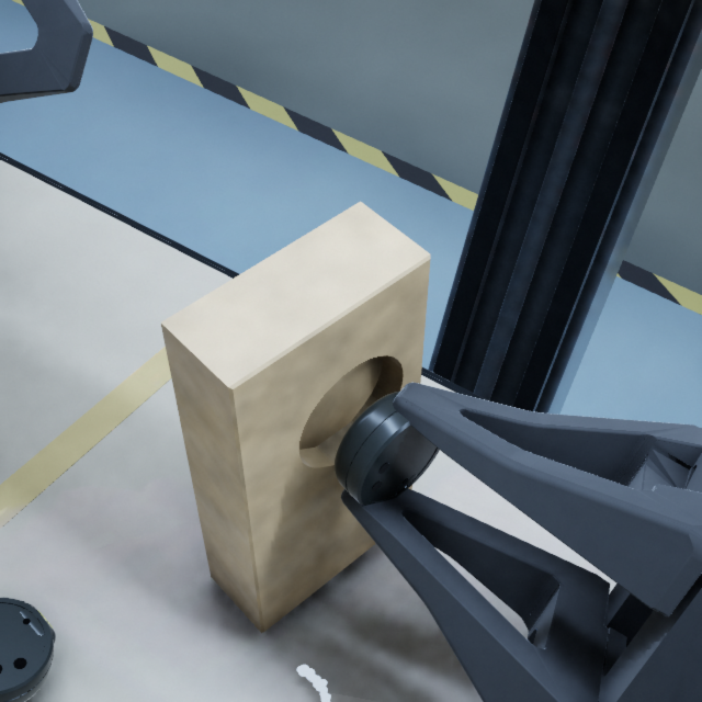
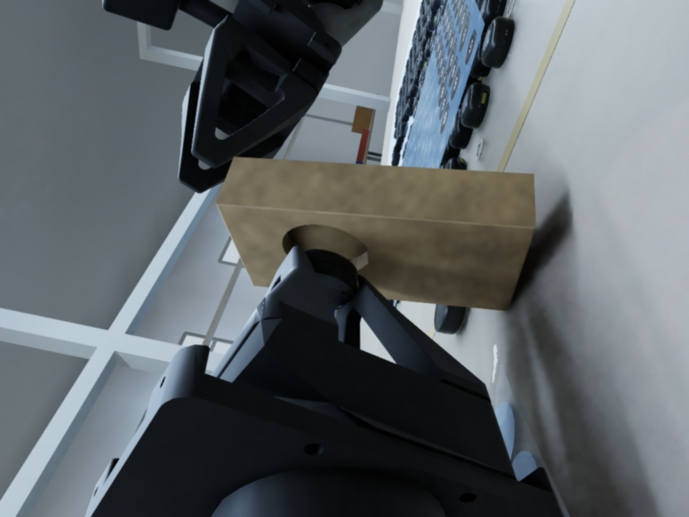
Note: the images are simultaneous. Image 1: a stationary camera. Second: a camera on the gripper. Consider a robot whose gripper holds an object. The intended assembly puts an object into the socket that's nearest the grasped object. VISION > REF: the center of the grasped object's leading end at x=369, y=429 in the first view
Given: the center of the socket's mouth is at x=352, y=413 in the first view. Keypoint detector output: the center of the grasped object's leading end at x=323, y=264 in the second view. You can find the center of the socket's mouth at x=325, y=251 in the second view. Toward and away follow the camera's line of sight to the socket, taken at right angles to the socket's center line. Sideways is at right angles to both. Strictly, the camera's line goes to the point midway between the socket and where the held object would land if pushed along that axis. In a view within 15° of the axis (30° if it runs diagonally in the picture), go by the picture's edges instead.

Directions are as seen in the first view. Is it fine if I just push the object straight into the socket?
Yes. It's lined up and straight, so push it straight in.

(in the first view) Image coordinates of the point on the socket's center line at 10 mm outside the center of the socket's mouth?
x=379, y=437

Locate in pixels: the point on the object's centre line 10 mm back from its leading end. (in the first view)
x=397, y=454

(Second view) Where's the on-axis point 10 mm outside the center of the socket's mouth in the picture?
x=320, y=272

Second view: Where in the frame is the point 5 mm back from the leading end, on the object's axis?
x=321, y=275

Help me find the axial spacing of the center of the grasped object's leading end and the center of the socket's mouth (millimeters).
6.3

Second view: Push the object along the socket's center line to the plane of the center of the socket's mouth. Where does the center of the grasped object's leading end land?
x=326, y=251

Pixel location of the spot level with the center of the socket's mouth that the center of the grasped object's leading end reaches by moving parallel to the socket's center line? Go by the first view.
x=352, y=414
